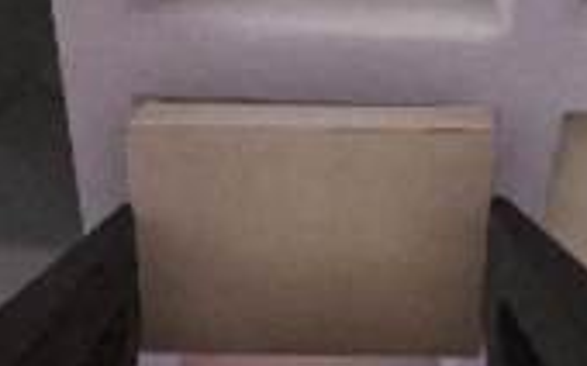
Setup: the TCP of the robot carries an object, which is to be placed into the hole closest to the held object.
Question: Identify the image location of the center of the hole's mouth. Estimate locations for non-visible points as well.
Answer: [313, 209]

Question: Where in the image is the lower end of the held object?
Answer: [312, 216]

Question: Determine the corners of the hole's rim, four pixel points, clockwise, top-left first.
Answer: [134, 94], [499, 108], [468, 308], [153, 296]

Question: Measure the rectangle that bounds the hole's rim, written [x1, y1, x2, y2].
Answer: [134, 94, 499, 308]

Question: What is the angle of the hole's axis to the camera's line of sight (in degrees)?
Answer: 37°

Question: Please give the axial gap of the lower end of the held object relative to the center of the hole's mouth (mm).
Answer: 5.0 mm

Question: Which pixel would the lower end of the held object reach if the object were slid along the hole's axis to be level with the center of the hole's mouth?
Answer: [313, 197]

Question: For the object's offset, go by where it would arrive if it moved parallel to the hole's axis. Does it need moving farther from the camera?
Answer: Yes.

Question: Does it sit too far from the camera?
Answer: No.

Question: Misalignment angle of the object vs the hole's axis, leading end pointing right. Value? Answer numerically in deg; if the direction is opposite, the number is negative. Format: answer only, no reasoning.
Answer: 0

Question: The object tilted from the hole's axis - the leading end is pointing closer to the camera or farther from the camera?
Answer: farther

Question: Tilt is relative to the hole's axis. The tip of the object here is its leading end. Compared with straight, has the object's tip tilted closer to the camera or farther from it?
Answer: Farther from the camera.
